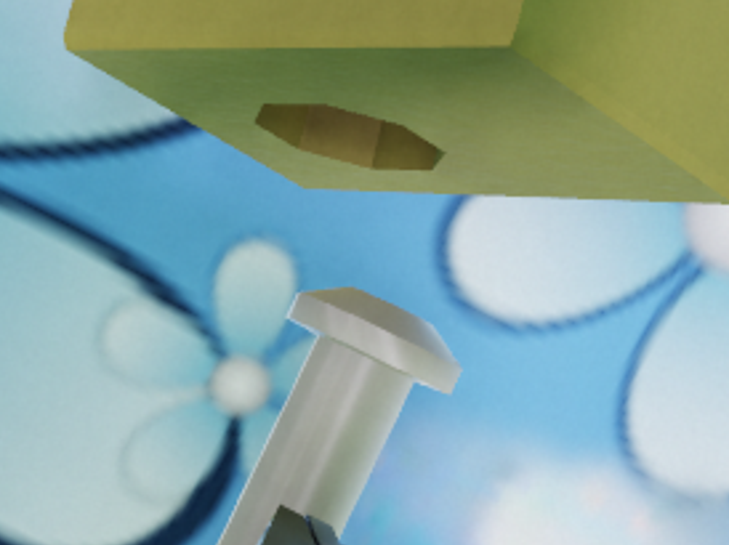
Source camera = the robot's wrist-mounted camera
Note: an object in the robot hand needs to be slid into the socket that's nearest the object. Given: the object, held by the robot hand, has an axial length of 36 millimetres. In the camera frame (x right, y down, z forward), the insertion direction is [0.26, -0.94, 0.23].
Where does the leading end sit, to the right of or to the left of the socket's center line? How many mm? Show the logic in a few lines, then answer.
Leading end at [390, 305], socket at [348, 137]
Gap along the axis ≈ 7.3 mm
Pushed straight in, it lands at [427, 151]
Its miss has a component of 80.2 px to the right
Scale that way ≈ 22.44 px/mm
Offset = 80.2 / 22.44 = 3.6 mm
Answer: right, 3.6 mm

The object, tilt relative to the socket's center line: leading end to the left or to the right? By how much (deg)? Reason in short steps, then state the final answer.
Leading end at [390, 305]
10 mm back along its center line: [292, 510]
If it were straight, that would be at [338, 524]
The difference has a component of 47.6 px to the left
At about 23.12 px/mm, that's 47.6 / 23.12 = 2.1 mm
Its back end leans asin(2.1 / 10) = 12° that way, so its leading end points to the right
Answer: right, 12°

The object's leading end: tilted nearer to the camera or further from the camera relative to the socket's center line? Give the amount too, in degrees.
nearer, 10°
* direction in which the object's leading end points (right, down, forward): [0.44, -0.90, 0.03]
